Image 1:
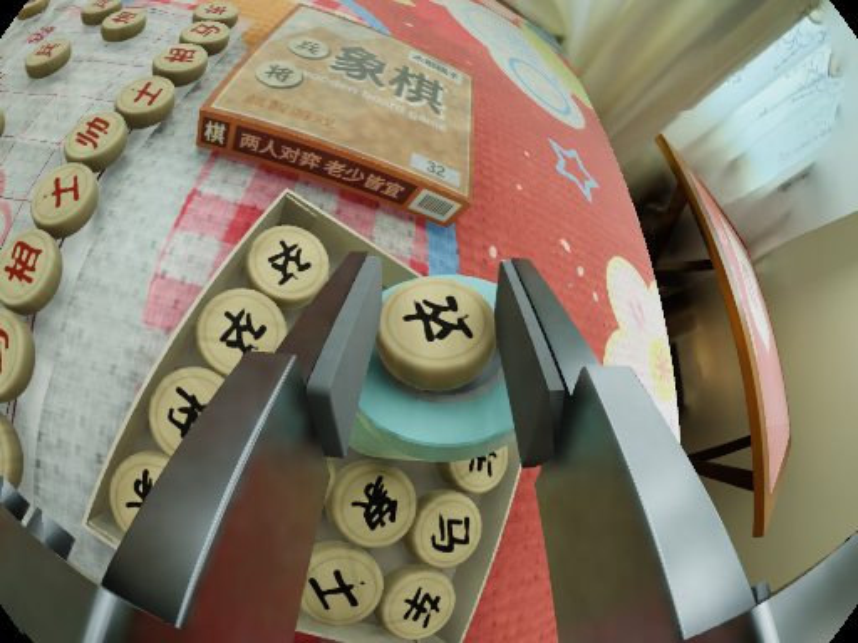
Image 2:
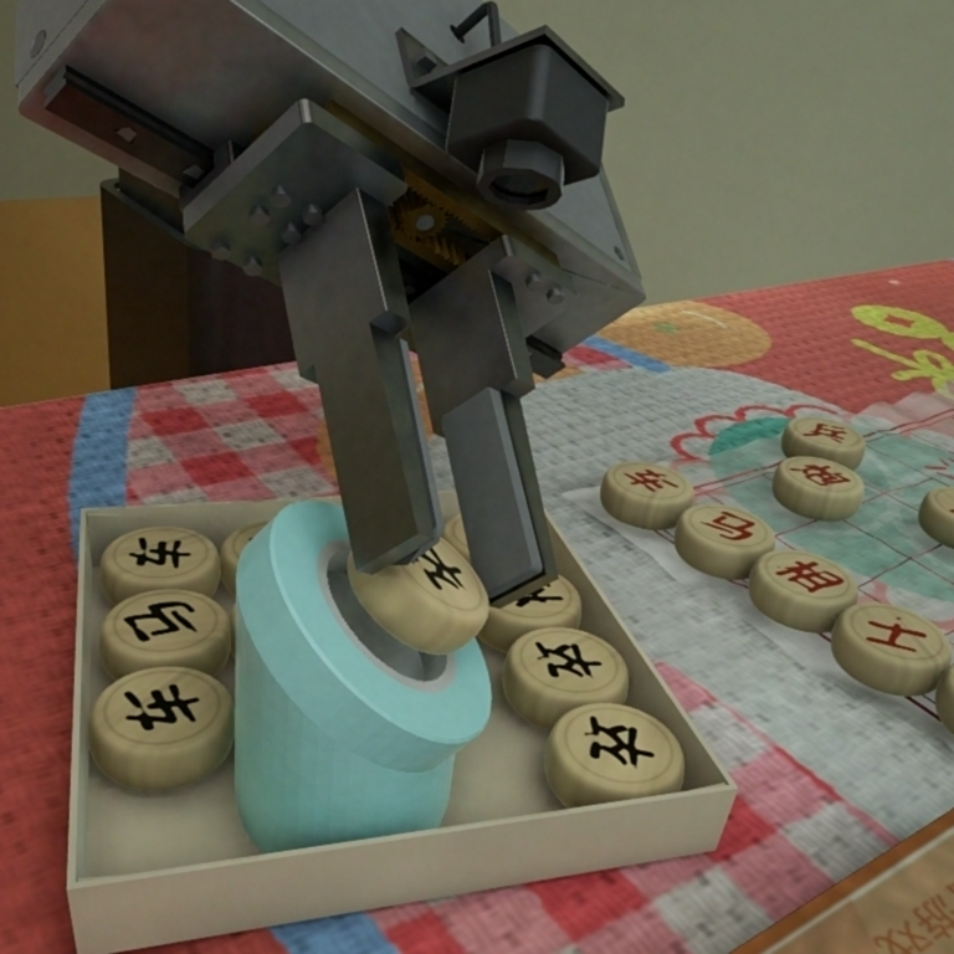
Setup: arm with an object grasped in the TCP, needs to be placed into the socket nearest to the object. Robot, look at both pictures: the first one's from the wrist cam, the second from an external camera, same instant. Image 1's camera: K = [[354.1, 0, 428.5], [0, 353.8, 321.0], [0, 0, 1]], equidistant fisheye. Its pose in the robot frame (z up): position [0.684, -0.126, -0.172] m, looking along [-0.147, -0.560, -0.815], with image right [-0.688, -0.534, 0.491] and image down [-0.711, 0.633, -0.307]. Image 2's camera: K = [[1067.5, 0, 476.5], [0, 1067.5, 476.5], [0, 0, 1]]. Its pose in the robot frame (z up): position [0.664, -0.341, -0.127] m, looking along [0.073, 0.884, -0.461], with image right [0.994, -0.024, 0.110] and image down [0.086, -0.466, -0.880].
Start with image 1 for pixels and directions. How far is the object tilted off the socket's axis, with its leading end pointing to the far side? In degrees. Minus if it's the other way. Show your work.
Leading end at (435, 345)
10 mm back along its center line: (436, 319)
If it were straight, that would be at (433, 317)
The difference has a component of 2.4 px to the near side
At about 3.2 px/mm, that's 2.4 / 3.2 = 0.7 mm
Its rear end leans asin(0.7 / 10) = 4° that way, so its leading end points to the far side
So: 4
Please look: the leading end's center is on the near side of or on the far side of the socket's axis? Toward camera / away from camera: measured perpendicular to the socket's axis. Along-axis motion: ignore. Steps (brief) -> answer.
Image 1: leading end at (435, 345), socket at (446, 343)
Image 2: leading end at (400, 604), socket at (388, 613)
Let g be the gap along the axis, d the offset away from image 1's camera, and s the offset to the right in image 1
s ≈ -2.8 mm
In image 1 it looks -0.4 mm out along the axis: 0.64 g + 0.77 d + 0.02 s = -0.4
In image 2 it looks 2.8 mm out along the axis: 0.89 g - 0.25 d - 0.37 s = 2.8
Solving: g = 1.5 mm, d = -1.7 mm
So: near side
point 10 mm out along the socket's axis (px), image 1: (446, 316)
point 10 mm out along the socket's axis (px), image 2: (425, 581)
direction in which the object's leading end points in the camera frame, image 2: [-0.63, 0.70, 0.32]
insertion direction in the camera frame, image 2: [-0.70, 0.64, 0.32]
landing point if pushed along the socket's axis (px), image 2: (395, 609)
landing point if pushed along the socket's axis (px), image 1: (435, 348)
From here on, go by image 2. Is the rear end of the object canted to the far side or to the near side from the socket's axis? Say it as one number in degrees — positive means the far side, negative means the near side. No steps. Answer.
-1
